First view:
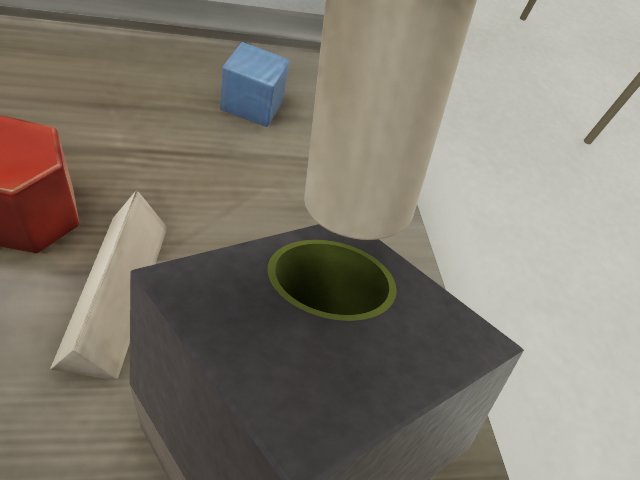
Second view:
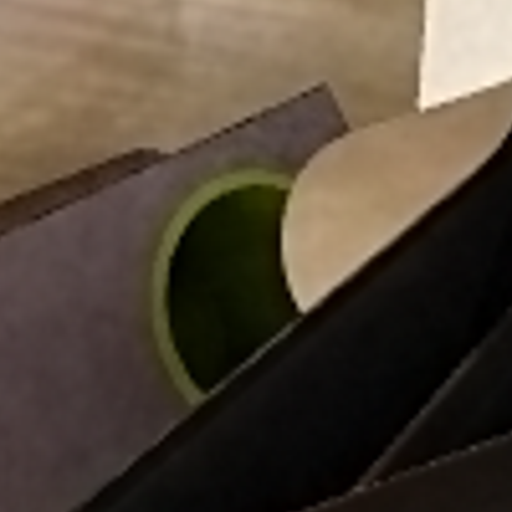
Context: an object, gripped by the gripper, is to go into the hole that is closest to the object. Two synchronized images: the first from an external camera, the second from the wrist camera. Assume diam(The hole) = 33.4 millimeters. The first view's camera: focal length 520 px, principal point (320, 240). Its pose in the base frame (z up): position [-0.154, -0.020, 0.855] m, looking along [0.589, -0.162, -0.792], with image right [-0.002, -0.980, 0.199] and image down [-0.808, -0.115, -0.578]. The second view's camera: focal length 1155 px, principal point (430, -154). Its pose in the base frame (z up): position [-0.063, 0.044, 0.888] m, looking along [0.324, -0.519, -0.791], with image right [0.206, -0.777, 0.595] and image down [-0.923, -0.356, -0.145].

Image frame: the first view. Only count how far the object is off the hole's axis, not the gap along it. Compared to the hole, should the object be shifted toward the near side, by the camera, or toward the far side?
Toward the near side, 4 mm.
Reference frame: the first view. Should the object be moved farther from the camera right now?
No
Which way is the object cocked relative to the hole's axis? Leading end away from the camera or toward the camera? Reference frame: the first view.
away
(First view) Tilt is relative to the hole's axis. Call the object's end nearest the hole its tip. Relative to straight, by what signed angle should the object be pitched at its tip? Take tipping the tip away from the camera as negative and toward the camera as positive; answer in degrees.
+11°
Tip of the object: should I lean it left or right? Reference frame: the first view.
Left.
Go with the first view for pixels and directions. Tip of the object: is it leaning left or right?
Right.
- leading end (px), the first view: (358, 204)
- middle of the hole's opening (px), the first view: (332, 276)
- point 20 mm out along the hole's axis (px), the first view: (348, 216)
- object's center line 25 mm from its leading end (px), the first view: (375, 121)
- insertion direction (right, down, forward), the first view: [-0.20, 0.83, 0.52]
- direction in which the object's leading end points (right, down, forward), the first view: [-0.10, 0.74, 0.67]
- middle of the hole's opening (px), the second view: (268, 298)
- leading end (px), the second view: (377, 240)
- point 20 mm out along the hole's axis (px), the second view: (350, 264)
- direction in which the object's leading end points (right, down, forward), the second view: [-0.55, 0.36, 0.75]
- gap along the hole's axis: 22 mm
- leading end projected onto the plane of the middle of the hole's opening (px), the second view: (285, 279)
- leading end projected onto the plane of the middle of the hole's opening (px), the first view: (340, 270)
